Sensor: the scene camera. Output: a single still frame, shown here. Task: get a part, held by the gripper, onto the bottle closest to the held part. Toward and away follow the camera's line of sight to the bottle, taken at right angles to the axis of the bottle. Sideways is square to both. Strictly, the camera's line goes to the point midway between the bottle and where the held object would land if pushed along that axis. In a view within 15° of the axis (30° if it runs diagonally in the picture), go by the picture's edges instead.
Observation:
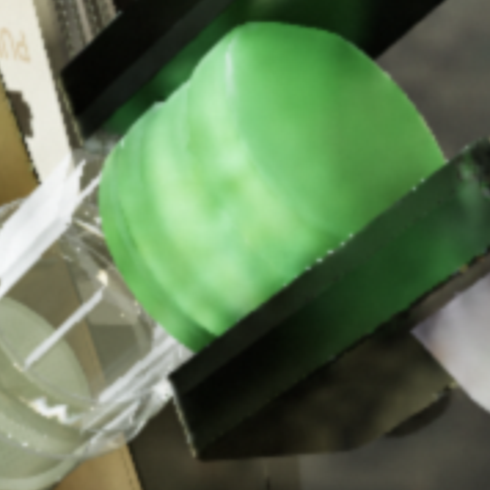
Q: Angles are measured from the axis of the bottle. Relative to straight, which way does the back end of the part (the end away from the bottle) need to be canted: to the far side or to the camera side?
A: Camera side
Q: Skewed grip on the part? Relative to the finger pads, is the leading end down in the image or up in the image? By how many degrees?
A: 0°
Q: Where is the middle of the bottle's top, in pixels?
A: (157, 232)
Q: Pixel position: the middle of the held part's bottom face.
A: (216, 251)
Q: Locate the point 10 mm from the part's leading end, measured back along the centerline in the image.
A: (289, 189)
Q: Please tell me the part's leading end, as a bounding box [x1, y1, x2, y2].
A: [95, 129, 327, 379]
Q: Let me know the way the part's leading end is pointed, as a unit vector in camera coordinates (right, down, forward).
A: [-0.62, 0.46, 0.63]
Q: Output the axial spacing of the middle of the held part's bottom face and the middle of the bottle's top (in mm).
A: 3
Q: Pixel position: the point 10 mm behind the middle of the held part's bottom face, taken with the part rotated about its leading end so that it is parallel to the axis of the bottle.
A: (283, 192)
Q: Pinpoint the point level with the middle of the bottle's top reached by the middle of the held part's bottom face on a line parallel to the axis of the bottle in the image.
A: (198, 267)
